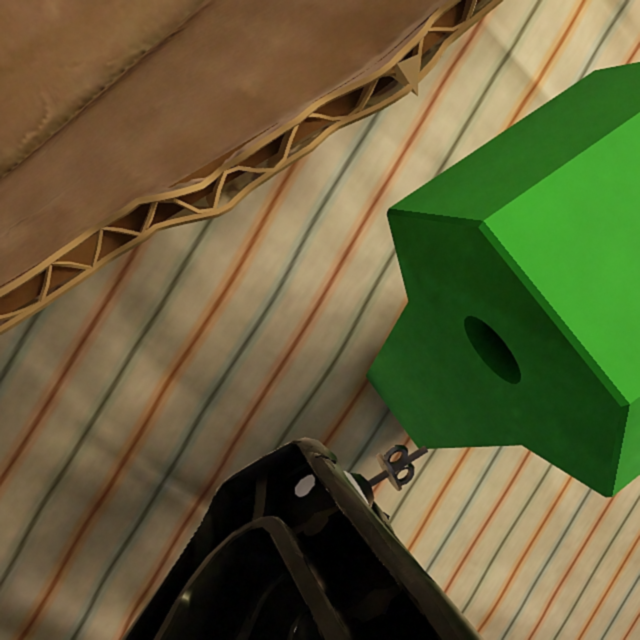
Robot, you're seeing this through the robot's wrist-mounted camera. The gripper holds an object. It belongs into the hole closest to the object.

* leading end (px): [427, 447]
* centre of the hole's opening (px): [491, 350]
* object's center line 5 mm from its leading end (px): [391, 470]
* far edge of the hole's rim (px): [481, 358]
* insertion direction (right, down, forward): [0.81, -0.56, 0.17]
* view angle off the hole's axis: 70°
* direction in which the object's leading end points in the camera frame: [0.86, -0.49, 0.17]
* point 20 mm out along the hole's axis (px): [343, 458]
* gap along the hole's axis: 10.8 mm
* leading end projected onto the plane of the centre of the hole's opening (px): [499, 393]
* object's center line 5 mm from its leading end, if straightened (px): [393, 473]
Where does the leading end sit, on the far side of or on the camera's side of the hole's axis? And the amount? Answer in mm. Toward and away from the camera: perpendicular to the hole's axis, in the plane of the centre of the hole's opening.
far side, 7.4 mm
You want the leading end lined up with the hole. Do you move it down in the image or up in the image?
up
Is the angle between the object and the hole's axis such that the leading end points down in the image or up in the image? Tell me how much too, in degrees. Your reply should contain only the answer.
down, 5°
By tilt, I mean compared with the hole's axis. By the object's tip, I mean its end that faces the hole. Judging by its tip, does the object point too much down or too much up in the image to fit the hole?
down
